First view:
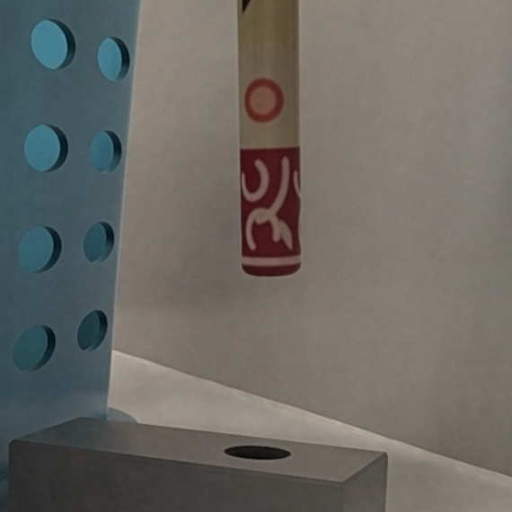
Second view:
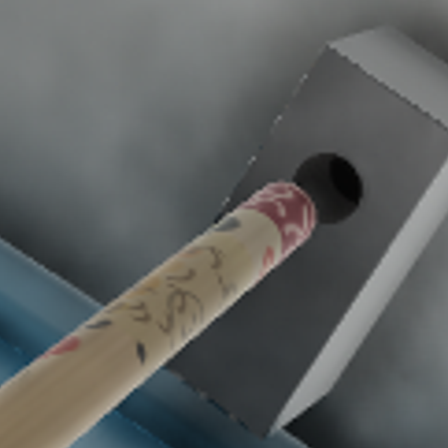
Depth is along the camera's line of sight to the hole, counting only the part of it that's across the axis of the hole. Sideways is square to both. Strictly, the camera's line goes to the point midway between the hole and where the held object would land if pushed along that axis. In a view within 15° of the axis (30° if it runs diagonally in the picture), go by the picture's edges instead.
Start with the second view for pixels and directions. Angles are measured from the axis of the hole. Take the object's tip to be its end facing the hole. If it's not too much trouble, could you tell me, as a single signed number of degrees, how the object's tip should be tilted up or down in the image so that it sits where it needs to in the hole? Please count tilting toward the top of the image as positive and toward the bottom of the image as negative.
-4°

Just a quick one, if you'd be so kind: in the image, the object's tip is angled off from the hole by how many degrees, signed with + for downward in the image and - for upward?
-4°

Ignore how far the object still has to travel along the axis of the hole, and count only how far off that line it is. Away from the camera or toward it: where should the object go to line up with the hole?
Away from it

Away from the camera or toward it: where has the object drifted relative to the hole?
Toward it
